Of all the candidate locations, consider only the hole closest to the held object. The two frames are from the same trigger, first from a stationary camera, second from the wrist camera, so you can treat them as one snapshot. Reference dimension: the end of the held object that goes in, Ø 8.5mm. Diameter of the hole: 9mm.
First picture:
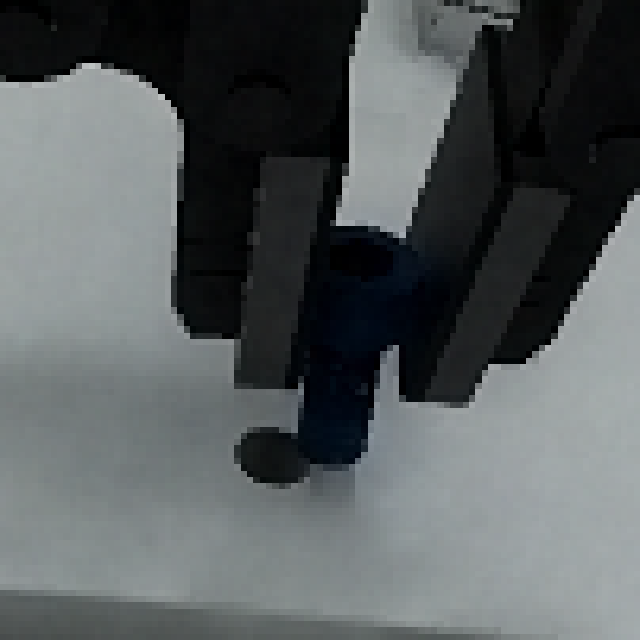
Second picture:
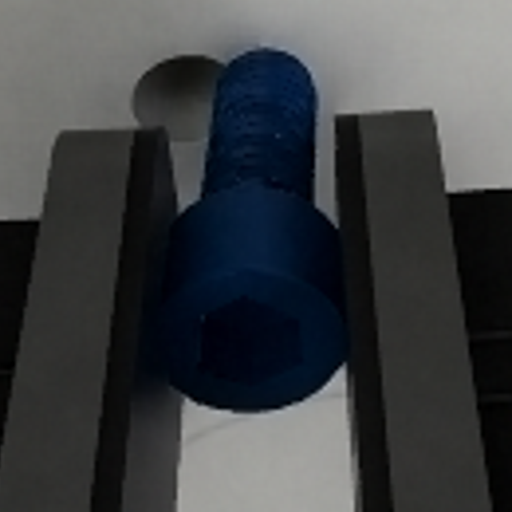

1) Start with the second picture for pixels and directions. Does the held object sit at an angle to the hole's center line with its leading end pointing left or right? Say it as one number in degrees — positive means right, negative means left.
6.8
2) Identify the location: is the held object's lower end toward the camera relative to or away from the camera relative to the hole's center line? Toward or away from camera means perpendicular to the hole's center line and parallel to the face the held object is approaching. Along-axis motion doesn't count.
Toward
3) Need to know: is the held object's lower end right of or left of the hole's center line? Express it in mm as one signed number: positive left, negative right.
-6
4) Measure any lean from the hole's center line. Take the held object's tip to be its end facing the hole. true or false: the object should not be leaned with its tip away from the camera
true
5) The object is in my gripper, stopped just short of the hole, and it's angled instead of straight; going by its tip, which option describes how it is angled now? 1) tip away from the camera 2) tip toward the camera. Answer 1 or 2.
1
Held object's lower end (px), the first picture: (330, 446)
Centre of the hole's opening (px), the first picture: (274, 455)
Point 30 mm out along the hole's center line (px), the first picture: (336, 266)
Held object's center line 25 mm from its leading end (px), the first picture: (359, 284)
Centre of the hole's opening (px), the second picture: (188, 101)
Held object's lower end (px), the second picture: (266, 90)
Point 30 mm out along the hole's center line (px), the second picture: (204, 391)
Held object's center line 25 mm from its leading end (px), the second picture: (252, 314)
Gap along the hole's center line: 1 mm
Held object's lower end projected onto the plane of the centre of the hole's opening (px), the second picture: (265, 80)
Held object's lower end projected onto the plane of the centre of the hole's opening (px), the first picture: (327, 454)
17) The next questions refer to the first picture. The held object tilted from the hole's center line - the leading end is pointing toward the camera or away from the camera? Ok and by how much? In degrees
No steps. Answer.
Toward, 0.5°
